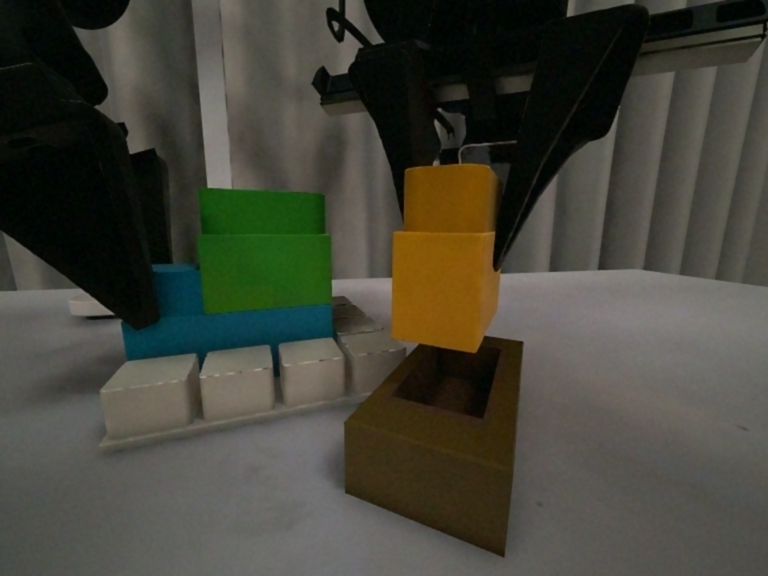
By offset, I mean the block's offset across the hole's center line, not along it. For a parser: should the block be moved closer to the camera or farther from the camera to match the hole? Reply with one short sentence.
It should be moved closer to the camera.
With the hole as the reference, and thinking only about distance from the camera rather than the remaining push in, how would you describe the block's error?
Further from the camera than the target
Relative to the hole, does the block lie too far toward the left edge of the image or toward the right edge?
It lies too far toward the left edge.
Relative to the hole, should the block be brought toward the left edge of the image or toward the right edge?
It should be brought toward the right edge.
